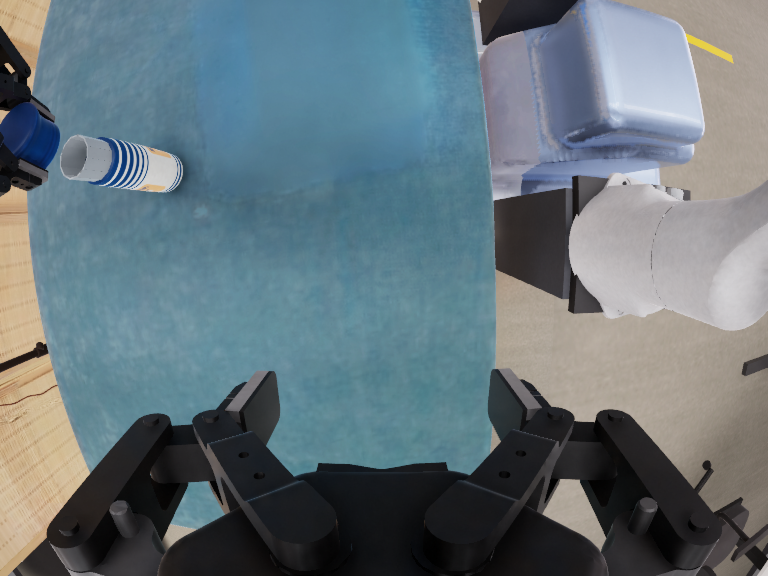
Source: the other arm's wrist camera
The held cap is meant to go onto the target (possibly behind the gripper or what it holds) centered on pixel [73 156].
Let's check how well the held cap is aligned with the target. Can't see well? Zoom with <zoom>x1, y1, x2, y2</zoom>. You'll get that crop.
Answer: <zoom>0, 70, 140, 210</zoom>
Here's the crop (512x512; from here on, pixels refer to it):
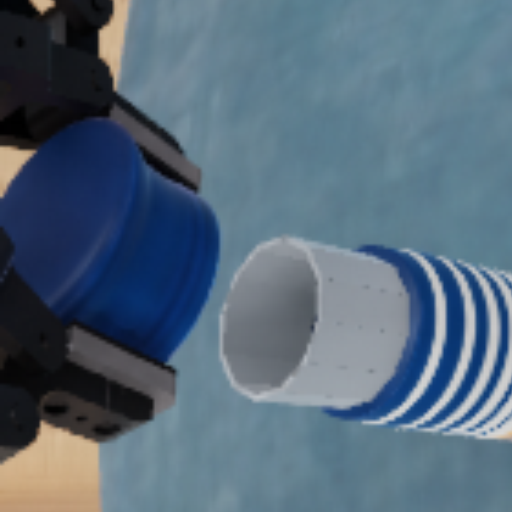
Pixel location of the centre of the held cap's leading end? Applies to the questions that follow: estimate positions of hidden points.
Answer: (145, 287)
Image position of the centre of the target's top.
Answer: (268, 317)
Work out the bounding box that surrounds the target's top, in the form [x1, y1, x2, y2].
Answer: [219, 235, 321, 400]
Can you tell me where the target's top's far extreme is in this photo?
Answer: (221, 310)
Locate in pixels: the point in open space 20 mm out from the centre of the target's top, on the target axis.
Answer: (212, 309)
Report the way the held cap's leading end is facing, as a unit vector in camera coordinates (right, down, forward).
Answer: [-0.16, 0.06, 0.98]
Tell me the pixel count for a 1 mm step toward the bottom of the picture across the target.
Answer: 4.1
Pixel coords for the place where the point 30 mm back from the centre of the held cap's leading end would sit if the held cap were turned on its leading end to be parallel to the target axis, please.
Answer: (48, 273)
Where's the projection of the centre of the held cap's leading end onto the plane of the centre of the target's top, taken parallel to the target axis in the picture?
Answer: (263, 306)
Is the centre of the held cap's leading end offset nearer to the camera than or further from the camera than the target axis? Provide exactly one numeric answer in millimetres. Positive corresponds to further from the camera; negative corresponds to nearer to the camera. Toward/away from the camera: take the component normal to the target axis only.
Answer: 3.2
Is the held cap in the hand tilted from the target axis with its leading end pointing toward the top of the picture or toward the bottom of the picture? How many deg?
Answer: Down, 16 degrees
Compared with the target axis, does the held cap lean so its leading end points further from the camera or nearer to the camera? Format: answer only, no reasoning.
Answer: Further
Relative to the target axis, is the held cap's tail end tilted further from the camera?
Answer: No
